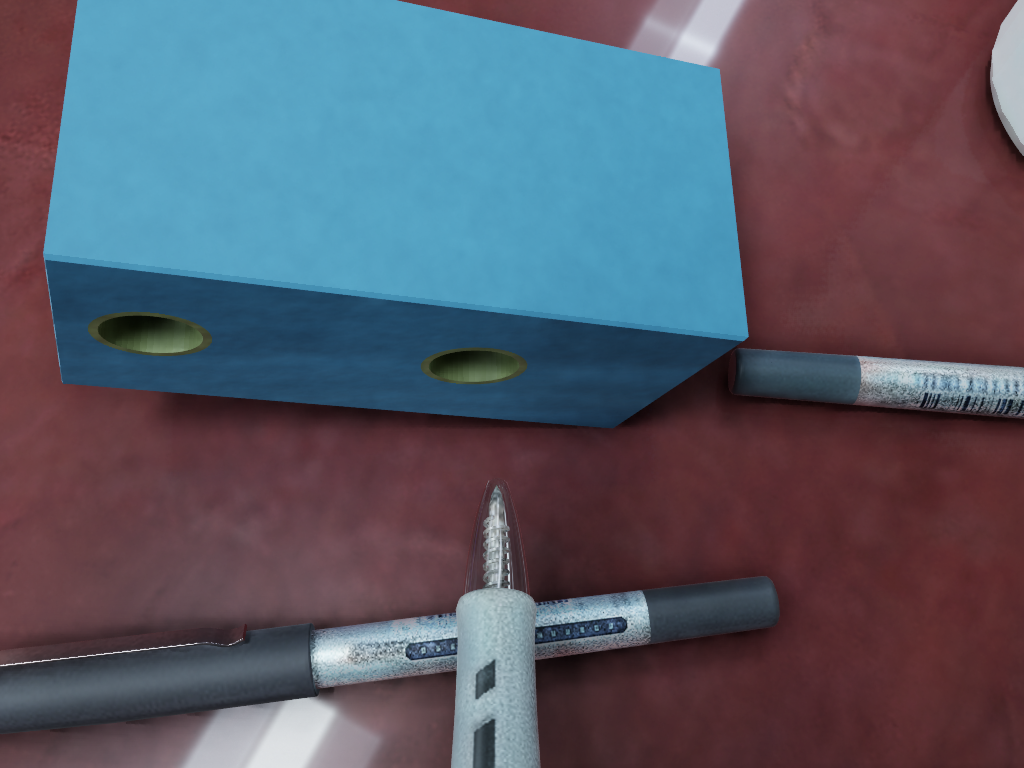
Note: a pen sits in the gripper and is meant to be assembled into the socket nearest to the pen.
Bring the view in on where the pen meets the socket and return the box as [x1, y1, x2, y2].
[90, 178, 680, 768]
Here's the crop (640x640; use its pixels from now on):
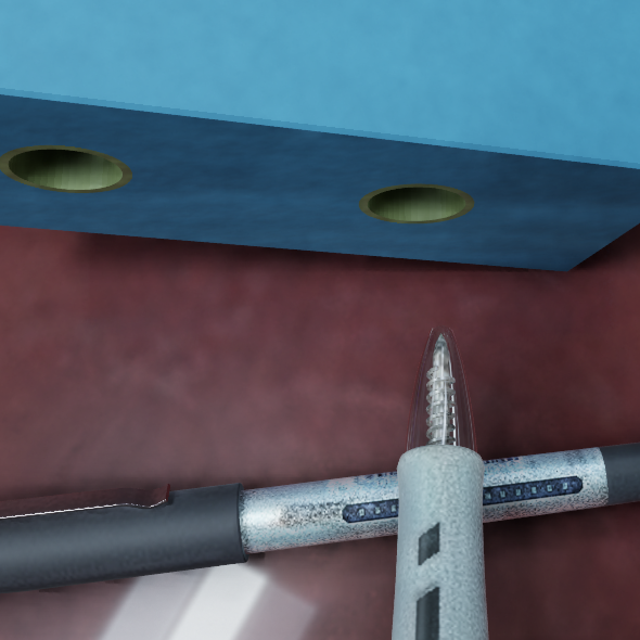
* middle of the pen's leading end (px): (441, 328)
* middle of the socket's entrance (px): (416, 204)
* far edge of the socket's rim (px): (417, 221)
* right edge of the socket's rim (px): (465, 203)
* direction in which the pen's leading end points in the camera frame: [-0.01, -0.88, 0.48]
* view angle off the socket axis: 70 degrees
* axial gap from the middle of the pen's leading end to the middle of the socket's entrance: 19 mm
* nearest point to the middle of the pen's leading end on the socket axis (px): (418, 339)
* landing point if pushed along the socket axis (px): (438, 190)

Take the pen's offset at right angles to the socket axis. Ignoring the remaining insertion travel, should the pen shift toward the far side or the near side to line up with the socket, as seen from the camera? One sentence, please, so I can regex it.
It should shift toward the far side.

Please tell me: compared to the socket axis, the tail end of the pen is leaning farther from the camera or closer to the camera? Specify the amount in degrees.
10 degrees closer

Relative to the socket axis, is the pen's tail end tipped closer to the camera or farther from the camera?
closer

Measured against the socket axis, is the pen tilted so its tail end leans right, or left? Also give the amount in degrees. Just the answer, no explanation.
1 degree left

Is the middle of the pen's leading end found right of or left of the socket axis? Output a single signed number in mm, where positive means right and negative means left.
3
